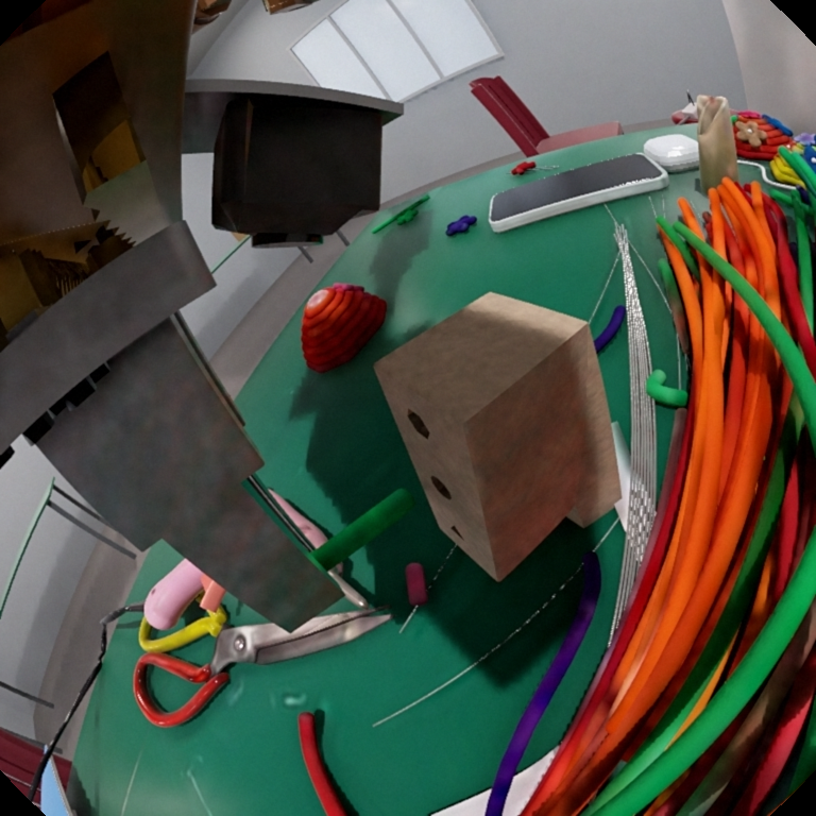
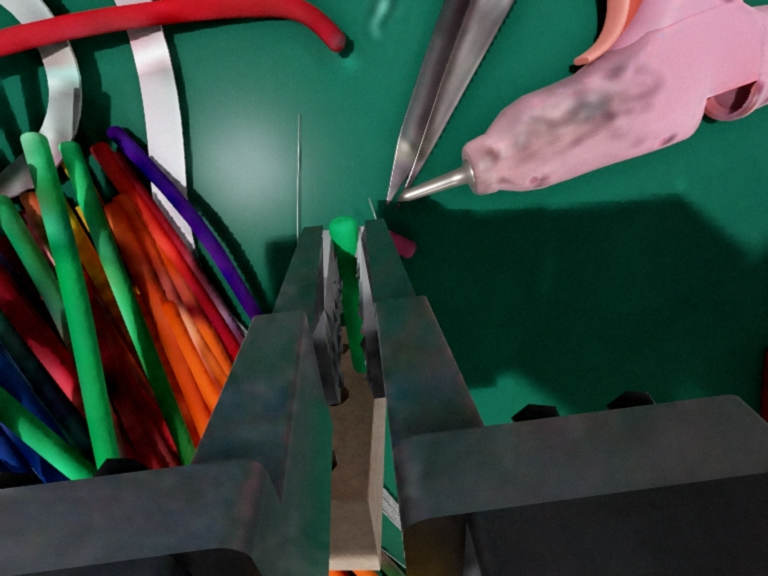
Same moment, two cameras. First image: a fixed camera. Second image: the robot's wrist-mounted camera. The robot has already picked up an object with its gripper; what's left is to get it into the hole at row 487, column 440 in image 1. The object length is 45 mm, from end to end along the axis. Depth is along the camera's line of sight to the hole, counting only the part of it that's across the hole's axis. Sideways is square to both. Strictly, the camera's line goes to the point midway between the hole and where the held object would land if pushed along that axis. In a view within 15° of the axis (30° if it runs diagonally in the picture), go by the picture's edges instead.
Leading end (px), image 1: [410, 495]
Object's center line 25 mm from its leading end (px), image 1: [325, 557]
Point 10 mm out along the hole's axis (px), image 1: [405, 516]
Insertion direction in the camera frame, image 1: [0.78, -0.55, 0.31]
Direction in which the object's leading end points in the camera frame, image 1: [0.78, -0.54, 0.33]
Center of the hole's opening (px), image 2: [336, 395]
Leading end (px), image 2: [365, 367]
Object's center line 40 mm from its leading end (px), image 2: [345, 239]
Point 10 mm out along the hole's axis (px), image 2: [331, 369]
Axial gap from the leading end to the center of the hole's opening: 4.6 mm
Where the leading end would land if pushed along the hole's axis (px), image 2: [366, 379]
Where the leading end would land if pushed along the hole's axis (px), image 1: [425, 483]

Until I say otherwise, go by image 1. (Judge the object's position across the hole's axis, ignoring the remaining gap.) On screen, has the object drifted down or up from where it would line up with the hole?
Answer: Up

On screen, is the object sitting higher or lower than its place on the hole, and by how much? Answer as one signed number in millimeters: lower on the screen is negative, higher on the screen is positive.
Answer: +3.0 mm

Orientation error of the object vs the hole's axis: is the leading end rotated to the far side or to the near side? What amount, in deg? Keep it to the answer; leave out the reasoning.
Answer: Far side, 1 degree

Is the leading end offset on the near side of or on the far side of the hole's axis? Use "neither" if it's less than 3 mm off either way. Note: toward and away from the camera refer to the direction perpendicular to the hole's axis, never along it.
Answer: Far side

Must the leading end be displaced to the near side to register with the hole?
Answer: Yes

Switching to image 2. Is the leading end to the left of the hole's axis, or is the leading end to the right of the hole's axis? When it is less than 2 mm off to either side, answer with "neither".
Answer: Right

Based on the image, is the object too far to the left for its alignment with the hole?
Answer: No
